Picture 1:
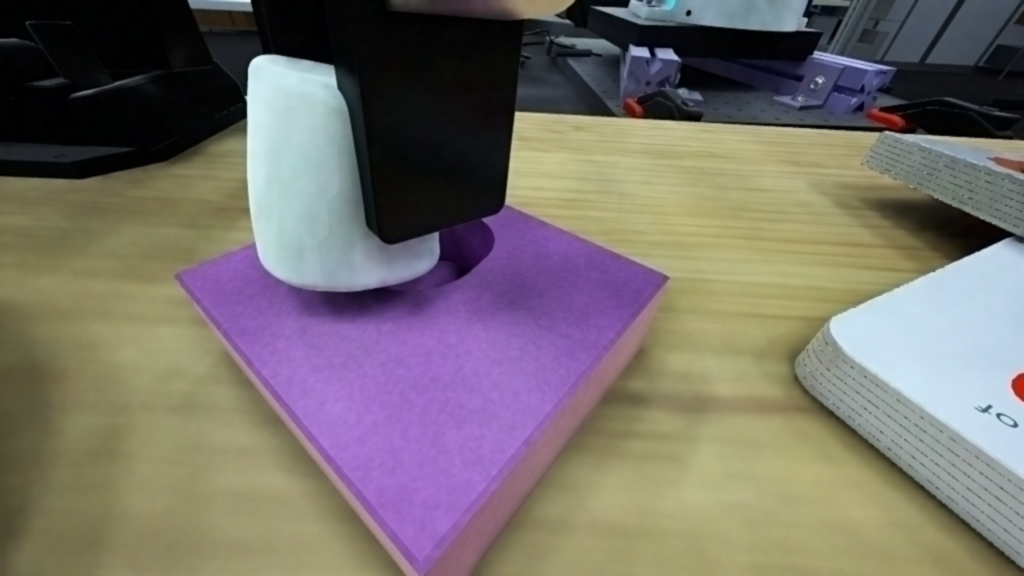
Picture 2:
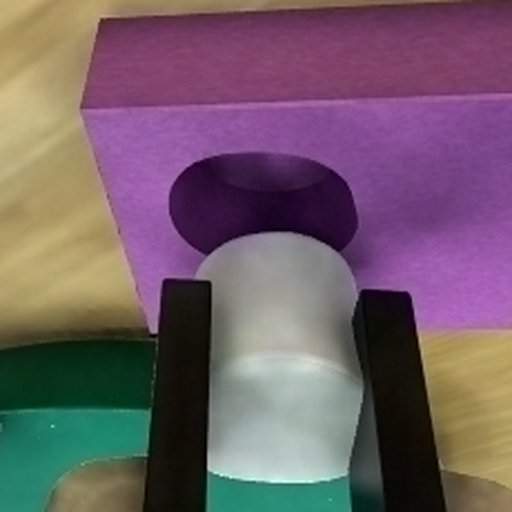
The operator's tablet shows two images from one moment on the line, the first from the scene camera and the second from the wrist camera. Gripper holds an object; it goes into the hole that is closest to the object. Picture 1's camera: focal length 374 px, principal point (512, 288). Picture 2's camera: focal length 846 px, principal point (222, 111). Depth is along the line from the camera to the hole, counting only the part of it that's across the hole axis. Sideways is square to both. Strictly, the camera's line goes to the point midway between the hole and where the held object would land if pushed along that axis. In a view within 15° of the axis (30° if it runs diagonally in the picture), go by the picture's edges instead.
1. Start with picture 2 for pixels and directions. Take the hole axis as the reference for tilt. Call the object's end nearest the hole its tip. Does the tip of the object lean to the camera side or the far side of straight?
It leans to the far side, by 15°.
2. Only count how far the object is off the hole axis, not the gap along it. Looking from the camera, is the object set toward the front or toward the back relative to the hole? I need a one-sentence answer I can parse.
It is set toward the back.
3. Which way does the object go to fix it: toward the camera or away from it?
Toward the camera, 16 mm.
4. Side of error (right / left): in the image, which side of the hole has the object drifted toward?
Right
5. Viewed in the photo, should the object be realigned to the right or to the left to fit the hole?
Left
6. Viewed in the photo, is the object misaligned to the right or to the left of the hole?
Right
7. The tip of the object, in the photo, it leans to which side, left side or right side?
left
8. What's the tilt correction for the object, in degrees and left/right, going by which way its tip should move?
2° right
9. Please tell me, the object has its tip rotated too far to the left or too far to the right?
Too far to the left.
